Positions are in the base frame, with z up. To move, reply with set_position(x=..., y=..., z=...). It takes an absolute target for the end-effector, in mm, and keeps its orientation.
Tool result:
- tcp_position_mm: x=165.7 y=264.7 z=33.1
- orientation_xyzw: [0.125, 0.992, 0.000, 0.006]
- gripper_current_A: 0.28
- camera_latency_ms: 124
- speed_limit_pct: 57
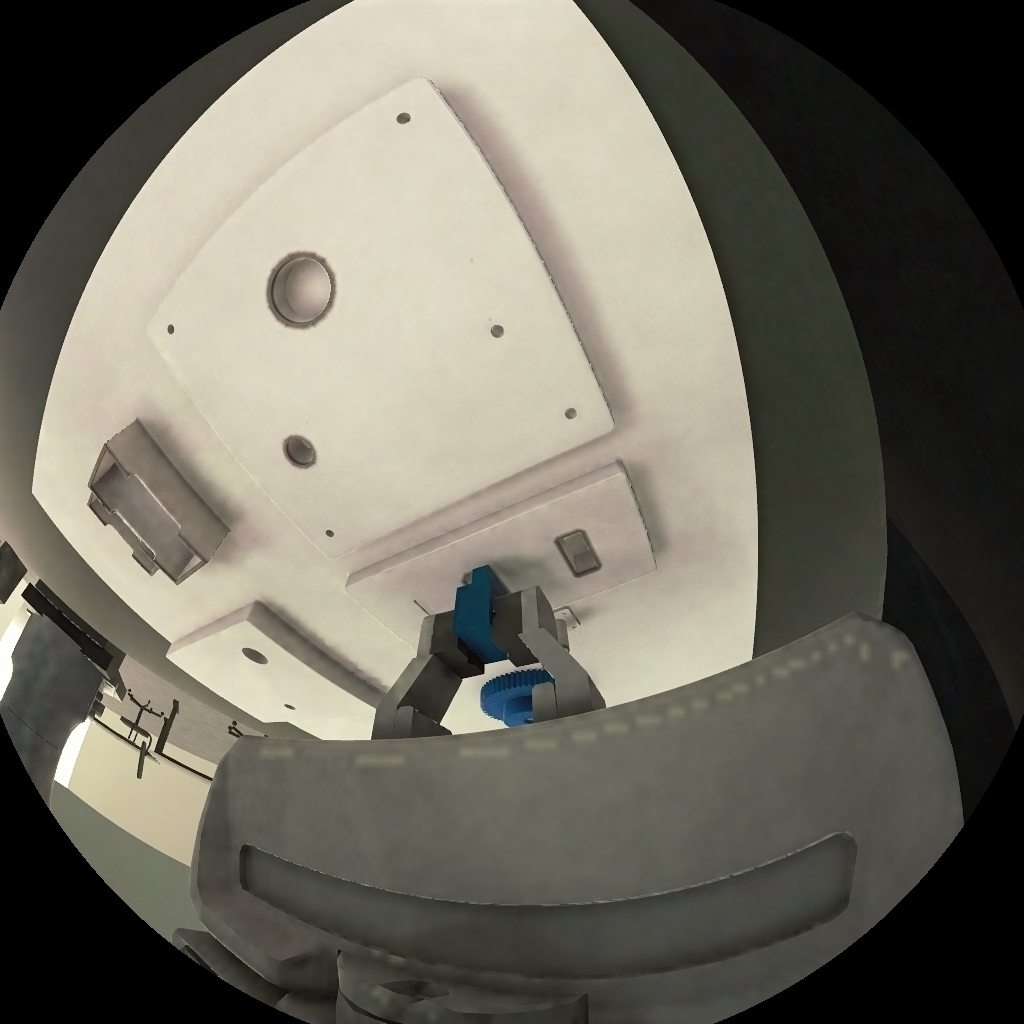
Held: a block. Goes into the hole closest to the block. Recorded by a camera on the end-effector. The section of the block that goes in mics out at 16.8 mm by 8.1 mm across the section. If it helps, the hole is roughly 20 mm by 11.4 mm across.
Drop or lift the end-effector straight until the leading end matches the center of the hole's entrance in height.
set_position(x=165.7, y=264.7, z=26.6)
